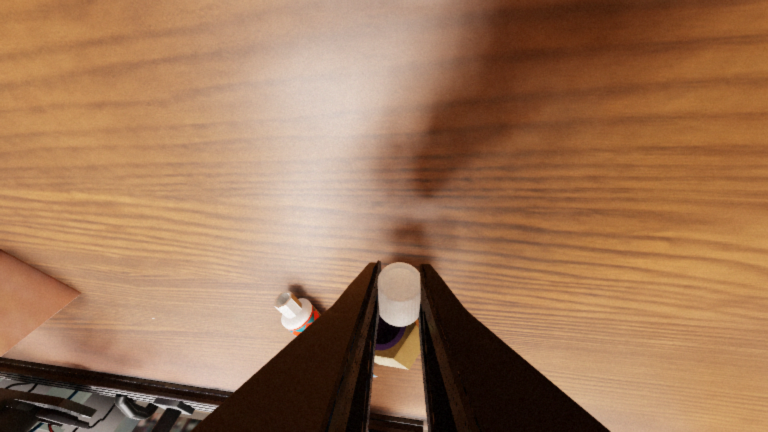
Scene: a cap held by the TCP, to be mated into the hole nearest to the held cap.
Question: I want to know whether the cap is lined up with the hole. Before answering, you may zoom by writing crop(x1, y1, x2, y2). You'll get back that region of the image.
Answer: crop(320, 240, 480, 400)
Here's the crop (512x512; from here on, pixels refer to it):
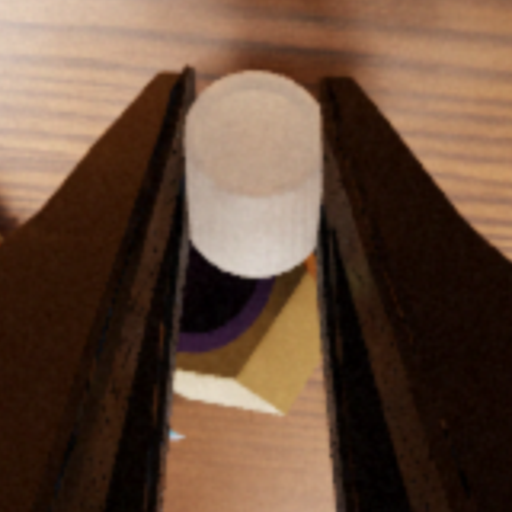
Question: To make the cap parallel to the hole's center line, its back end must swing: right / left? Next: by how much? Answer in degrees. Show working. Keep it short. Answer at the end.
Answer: Leading end at [253, 204]
10 mm back along its center line: [255, 163]
If it were straight, that would be at [231, 173]
The difference has a component of 23.1 px right
At about 8.52 px/mm, that's 23.1 / 8.52 = 2.7 mm
Its back end leans asin(2.7 / 10) = 16° that way, so its leading end points left
=> Left, 16 deg
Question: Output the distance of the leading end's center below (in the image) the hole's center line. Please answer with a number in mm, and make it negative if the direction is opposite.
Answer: -1.2
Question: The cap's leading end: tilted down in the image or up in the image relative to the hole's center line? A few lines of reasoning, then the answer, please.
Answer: Leading end at [253, 204]
10 mm back along its center line: [255, 163]
If it were straight, that would be at [231, 173]
The difference has a component of 8.0 px up in the image
At about 8.5 px/mm, that's 8.0 / 8.5 = 0.9 mm
Its back end leans asin(0.9 / 10) = 5° that way, so its leading end points down in the image
=> Down
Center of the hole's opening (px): [197, 260]
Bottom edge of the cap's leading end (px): [257, 279]
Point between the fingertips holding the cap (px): [252, 112]
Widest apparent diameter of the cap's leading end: 146 px
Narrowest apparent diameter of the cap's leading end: 139 px
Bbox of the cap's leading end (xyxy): [181, 139, 326, 279]
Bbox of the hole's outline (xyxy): [136, 195, 260, 333]
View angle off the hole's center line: 24 deg
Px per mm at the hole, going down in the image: 7.5
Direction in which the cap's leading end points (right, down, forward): [0.03, 0.72, 0.69]
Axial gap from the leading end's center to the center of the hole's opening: 15.1 mm
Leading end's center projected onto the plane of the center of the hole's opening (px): [281, 243]
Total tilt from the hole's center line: 17 deg
